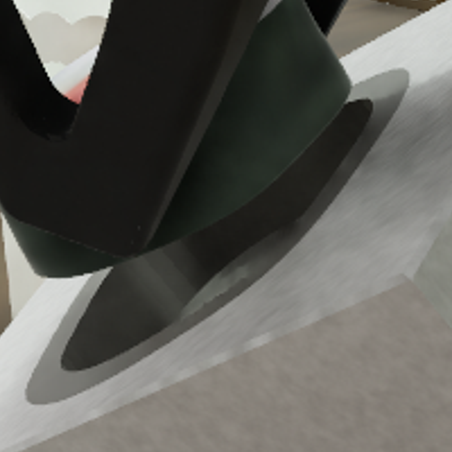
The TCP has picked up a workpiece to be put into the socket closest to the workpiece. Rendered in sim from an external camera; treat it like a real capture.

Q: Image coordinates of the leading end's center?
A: (193, 179)
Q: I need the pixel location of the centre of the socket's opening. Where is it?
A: (213, 230)
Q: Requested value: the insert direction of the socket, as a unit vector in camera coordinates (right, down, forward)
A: [0.62, 0.75, 0.23]
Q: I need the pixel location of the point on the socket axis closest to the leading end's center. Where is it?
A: (178, 189)
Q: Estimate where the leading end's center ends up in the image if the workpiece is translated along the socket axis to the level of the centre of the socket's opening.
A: (227, 220)
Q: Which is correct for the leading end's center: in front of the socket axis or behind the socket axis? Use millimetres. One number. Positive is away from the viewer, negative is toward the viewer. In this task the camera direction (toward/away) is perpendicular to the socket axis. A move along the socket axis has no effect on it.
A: -1
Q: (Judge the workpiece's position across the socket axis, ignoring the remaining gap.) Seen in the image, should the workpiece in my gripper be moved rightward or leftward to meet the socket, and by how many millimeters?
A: Leftward, 2 mm
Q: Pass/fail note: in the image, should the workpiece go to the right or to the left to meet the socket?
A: To the left
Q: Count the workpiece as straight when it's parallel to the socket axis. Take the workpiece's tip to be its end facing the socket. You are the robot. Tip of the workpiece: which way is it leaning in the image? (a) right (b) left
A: b
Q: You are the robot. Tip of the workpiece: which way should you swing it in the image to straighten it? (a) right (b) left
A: a
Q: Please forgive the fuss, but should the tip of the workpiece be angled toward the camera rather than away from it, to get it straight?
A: Yes
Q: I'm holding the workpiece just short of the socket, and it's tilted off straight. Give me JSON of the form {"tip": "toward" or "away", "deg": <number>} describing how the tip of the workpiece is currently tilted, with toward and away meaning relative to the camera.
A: {"tip": "away", "deg": 2.8}
